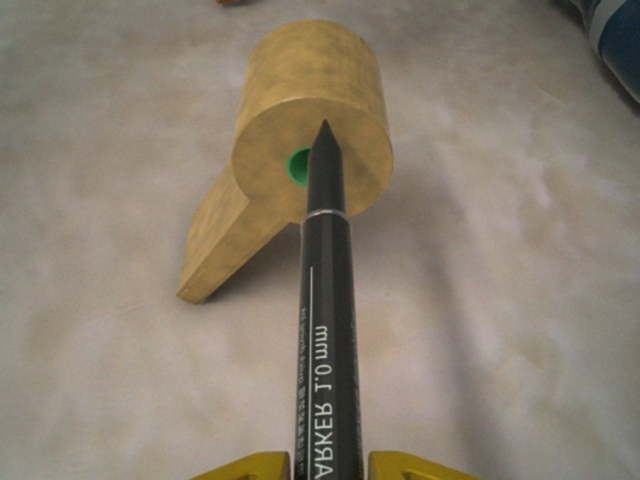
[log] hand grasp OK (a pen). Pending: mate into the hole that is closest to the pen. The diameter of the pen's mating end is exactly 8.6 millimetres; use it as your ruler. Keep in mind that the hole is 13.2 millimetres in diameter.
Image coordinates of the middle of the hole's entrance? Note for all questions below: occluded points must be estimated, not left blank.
(312, 167)
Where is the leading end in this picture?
(325, 119)
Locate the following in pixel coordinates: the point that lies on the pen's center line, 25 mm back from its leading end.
(325, 181)
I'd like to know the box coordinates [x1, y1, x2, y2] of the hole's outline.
[289, 148, 335, 185]
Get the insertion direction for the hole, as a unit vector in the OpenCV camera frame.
[-0.01, -0.71, 0.70]
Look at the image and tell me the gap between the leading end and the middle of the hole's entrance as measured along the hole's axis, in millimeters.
2.8
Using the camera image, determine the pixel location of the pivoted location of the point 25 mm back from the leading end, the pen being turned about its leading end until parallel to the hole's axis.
(326, 180)
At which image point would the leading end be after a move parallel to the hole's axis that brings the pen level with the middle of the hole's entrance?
(325, 113)
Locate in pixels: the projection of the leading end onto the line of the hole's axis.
(312, 173)
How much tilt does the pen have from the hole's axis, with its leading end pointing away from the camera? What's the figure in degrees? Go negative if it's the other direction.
0
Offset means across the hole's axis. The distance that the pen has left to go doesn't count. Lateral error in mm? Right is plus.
3.6 mm
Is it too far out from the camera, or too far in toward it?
Too far in toward the camera, 18.0 mm.
